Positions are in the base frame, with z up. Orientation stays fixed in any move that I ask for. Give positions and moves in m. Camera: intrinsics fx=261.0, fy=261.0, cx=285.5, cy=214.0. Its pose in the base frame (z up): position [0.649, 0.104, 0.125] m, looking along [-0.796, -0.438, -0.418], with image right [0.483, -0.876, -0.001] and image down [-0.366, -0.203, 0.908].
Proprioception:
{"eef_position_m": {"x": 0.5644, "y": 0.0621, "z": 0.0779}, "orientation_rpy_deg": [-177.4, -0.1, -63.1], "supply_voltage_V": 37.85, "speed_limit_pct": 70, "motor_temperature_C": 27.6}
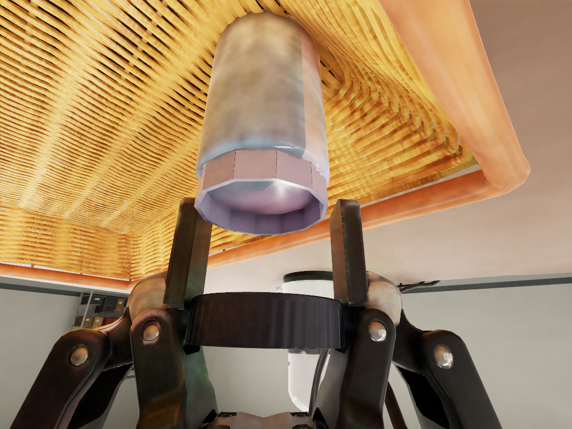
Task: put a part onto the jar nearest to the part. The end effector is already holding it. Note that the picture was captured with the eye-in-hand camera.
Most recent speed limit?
70%
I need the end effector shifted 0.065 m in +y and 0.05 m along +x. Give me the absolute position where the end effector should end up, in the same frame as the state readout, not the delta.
{"x": 0.6144, "y": 0.1271, "z": 0.0779}
